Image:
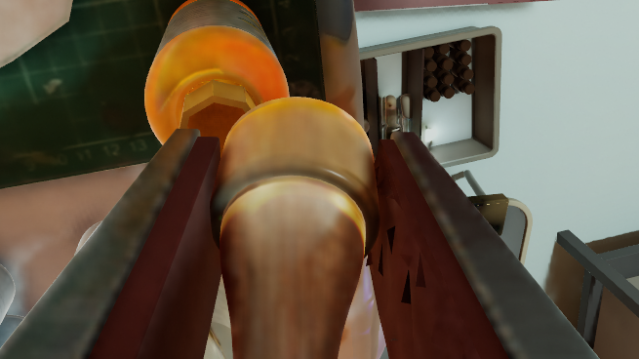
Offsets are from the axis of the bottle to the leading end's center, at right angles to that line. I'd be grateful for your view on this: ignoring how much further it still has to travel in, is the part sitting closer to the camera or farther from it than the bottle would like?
closer

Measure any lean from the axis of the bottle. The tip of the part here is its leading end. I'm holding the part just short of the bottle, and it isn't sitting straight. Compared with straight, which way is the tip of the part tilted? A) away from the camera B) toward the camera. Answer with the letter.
B

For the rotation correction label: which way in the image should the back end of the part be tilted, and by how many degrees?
Right, 13°

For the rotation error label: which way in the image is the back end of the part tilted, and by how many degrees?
Left, 13°

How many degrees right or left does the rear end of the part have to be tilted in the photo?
13° right.

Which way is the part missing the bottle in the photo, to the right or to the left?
It's missing it to the right.
